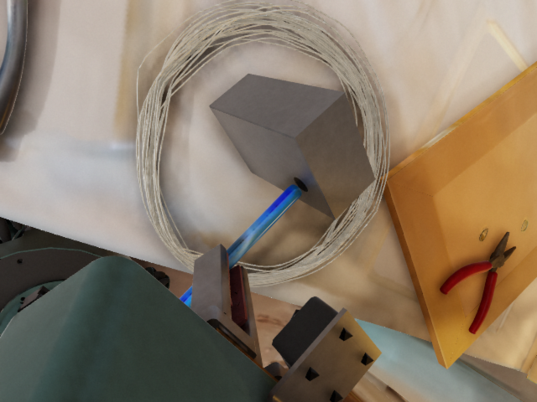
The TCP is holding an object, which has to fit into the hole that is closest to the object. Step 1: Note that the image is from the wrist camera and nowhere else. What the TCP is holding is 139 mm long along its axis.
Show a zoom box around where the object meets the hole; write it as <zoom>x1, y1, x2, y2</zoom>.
<zoom>240, 150, 340, 250</zoom>
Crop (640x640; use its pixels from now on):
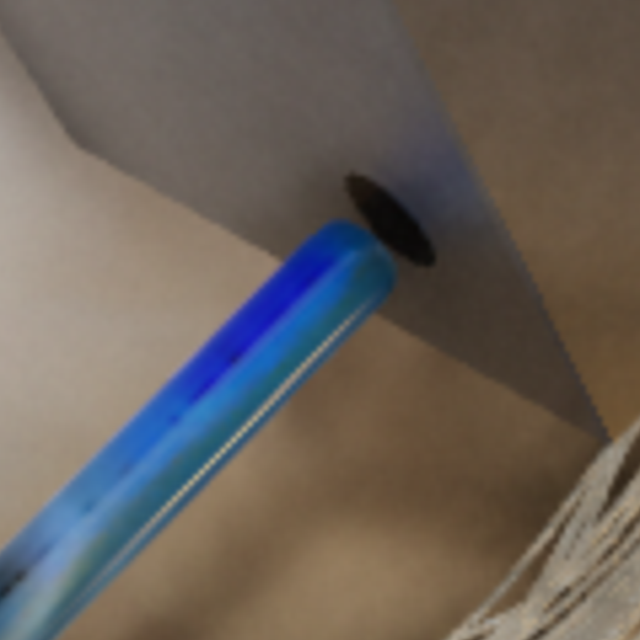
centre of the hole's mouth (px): (390, 220)
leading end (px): (372, 243)
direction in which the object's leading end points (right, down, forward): [0.69, -0.69, 0.22]
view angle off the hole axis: 72 degrees
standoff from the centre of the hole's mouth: 1 mm
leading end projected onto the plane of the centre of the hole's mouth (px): (383, 233)
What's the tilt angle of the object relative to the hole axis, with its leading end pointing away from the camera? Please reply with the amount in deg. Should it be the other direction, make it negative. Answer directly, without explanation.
0
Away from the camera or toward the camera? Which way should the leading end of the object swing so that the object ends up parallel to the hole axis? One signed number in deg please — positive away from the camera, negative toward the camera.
0
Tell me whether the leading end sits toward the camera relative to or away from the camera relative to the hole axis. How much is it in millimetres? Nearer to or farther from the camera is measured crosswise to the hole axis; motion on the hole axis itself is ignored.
away, 4 mm
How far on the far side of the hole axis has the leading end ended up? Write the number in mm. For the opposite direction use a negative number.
4
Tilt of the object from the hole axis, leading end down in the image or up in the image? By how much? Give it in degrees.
up, 2 degrees
